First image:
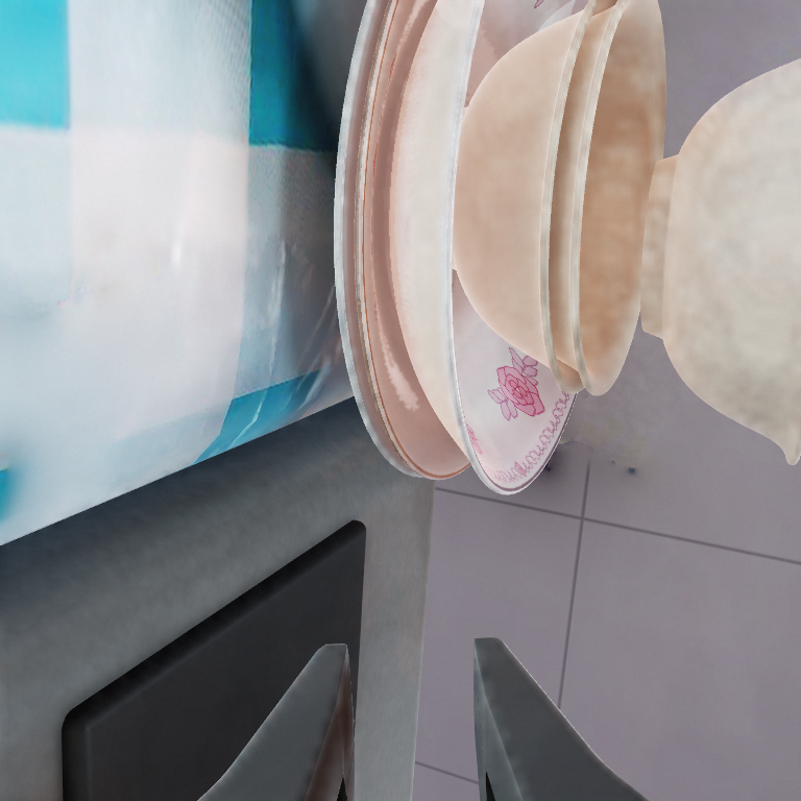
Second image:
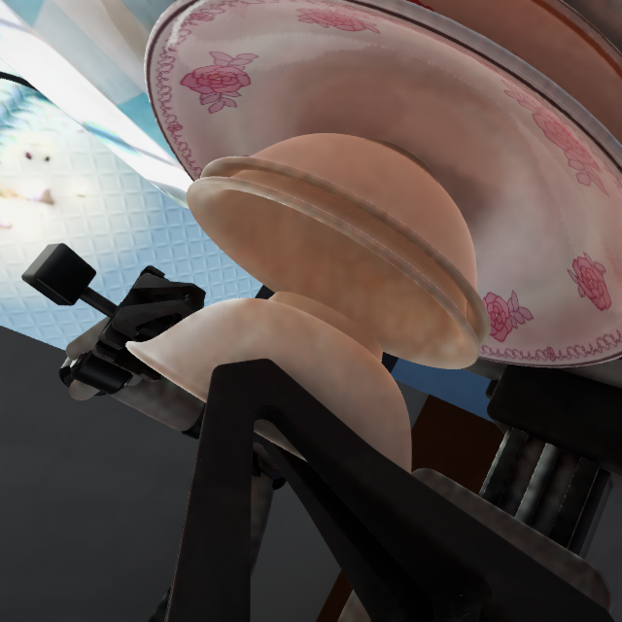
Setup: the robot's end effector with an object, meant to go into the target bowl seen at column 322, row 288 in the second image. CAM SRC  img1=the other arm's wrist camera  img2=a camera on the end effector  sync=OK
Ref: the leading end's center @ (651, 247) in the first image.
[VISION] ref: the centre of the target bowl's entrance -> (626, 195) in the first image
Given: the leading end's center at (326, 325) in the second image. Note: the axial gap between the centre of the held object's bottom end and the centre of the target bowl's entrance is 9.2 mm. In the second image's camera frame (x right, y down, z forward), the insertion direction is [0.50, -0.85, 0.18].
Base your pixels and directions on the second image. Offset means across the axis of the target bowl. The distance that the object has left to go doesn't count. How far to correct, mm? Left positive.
8.6 mm
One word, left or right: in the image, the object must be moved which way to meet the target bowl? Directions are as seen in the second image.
left
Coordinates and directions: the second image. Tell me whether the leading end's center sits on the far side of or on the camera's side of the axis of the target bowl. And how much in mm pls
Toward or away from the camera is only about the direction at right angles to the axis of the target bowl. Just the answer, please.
11.3 mm to the far side
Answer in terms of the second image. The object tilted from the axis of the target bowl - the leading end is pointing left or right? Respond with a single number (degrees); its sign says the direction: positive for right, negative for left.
-1
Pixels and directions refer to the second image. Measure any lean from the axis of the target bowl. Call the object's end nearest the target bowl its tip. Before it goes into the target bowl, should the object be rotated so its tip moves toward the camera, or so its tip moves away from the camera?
It should be rotated so its tip moves toward the camera.
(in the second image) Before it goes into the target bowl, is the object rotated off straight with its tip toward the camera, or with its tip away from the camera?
It's rotated with its tip away from the camera.
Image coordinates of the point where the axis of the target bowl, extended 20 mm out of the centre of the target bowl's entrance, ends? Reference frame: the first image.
(698, 199)
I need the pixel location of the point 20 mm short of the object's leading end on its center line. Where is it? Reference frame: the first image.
(725, 250)
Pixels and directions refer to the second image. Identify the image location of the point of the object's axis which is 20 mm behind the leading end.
(302, 369)
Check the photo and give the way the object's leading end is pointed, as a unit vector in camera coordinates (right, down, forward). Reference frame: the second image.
[0.48, -0.84, 0.26]
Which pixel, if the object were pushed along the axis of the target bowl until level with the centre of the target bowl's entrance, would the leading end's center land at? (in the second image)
(338, 305)
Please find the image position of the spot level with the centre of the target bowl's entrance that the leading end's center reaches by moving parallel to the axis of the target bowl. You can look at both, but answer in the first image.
(619, 244)
